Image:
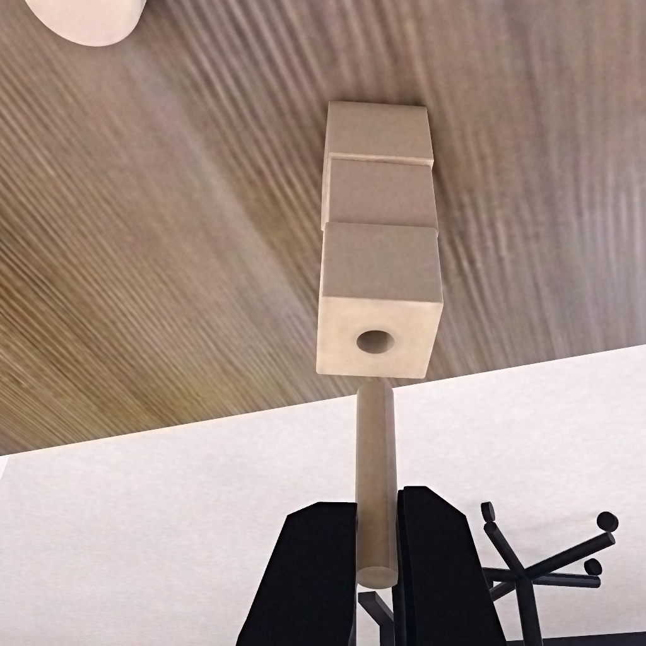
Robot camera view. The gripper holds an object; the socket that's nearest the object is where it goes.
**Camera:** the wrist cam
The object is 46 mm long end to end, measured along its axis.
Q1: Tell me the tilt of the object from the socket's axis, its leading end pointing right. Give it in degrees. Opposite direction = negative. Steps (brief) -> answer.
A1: Leading end at (375, 392)
30 mm back along its center line: (376, 502)
If it were straight, that would be at (378, 513)
The difference has a component of 2.0 px left
At about 4.91 px/mm, that's 2.0 / 4.91 = 0.4 mm
Its tail end leans asin(0.4 / 30) = 1° that way, so its leading end points right
Answer: +1
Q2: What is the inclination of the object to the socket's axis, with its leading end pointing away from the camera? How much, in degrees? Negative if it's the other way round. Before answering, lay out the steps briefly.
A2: If it were straight, the object would be seen about 56° from end-on
It's seen about 47° from end-on
Its tail end leans 56 - 47 = 9° closer to the camera, so its leading end points farther from the camera
Answer: +9
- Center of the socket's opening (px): (375, 342)
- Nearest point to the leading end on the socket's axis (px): (377, 393)
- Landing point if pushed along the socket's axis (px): (373, 342)
